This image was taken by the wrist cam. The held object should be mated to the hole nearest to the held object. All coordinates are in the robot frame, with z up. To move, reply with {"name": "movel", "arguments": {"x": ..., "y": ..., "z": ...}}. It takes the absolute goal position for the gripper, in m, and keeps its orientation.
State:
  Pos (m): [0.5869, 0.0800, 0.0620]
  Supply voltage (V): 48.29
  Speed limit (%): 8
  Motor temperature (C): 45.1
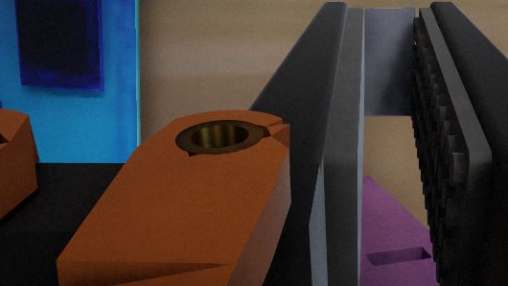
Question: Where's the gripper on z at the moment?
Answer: 0.0620 m
